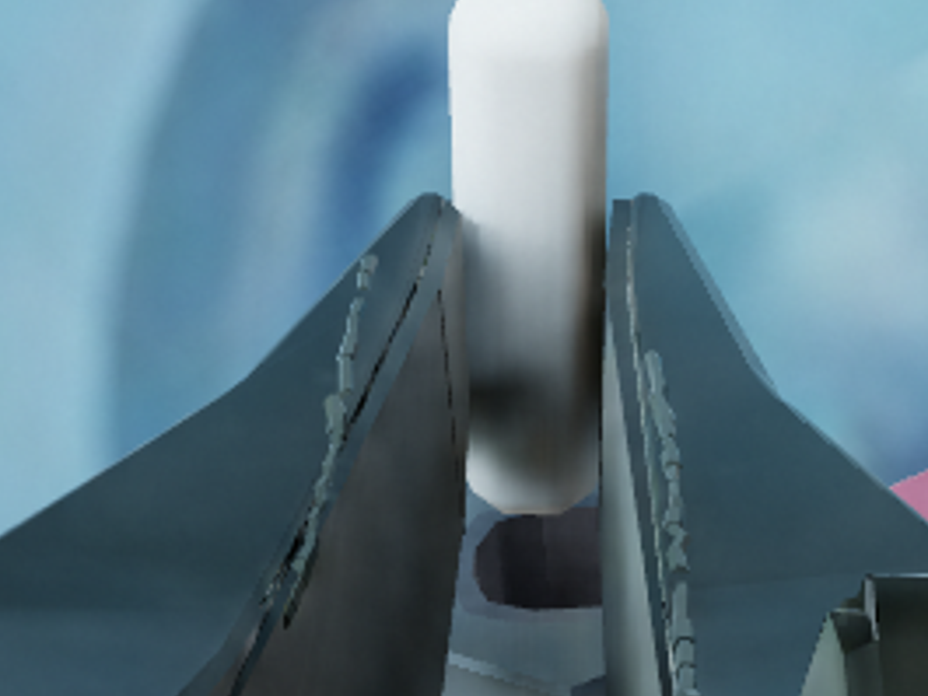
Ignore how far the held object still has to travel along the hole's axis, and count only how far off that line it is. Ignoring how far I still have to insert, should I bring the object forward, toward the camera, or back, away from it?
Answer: I should bring it forward.
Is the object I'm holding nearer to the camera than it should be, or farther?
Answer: It's farther than it should be.
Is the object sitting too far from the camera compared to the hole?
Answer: Yes
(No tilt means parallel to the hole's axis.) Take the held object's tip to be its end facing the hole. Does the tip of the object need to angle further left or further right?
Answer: Further right
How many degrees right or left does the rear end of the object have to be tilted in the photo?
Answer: 4° left.
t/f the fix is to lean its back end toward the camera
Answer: false
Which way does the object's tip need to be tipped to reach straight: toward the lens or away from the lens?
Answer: Toward the lens, by 15°.
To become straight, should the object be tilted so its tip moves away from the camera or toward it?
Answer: It should be tilted so its tip moves toward the camera.
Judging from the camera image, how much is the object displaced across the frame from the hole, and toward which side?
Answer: 2 mm toward the left
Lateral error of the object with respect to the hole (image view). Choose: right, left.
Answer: Left
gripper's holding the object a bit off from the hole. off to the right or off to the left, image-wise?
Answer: to the left
